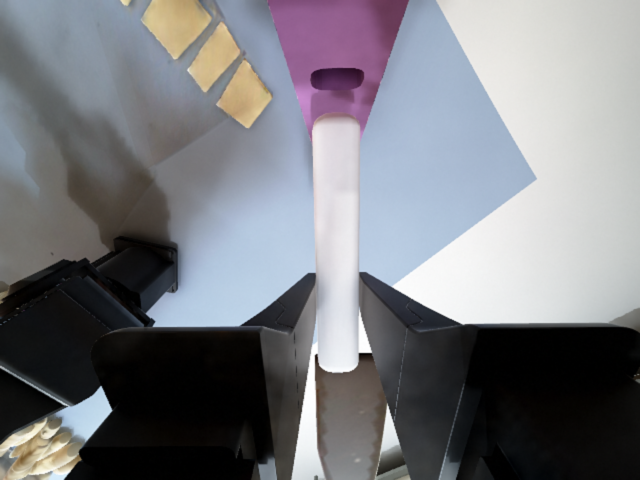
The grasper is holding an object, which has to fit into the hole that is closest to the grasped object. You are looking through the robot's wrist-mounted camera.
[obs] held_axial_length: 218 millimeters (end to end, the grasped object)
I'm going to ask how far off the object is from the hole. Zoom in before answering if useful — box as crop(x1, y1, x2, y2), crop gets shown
crop(240, 20, 510, 290)
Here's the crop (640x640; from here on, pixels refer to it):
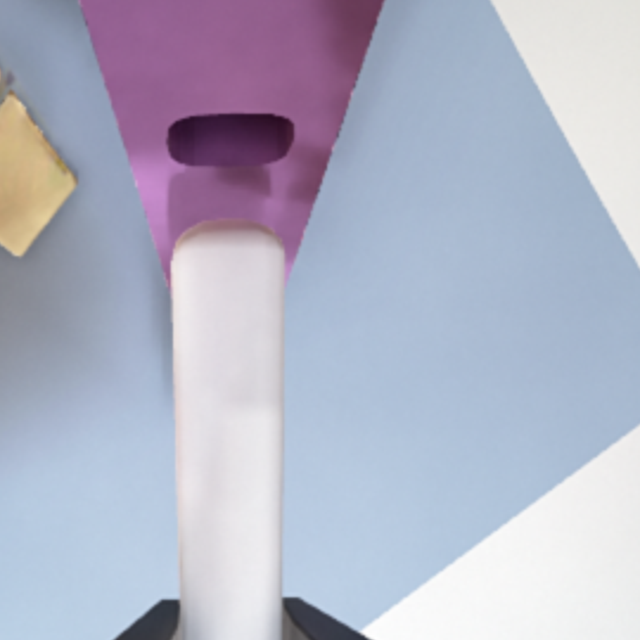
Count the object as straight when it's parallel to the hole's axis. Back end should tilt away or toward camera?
toward
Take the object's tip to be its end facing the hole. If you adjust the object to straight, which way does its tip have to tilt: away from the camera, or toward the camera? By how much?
Away from the camera, 3 degrees
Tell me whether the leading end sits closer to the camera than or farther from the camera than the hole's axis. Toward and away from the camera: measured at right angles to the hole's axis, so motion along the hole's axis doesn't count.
Farther
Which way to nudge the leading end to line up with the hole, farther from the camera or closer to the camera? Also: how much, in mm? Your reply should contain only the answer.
Closer, 4 mm
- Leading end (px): (227, 221)
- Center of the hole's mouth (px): (230, 142)
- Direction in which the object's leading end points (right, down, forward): [-0.02, -0.99, -0.16]
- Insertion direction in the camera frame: [-0.01, -0.99, -0.10]
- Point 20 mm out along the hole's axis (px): (230, 267)
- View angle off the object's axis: 70°
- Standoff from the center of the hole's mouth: 11 mm
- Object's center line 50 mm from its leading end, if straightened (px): (229, 505)
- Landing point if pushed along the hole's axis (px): (226, 155)
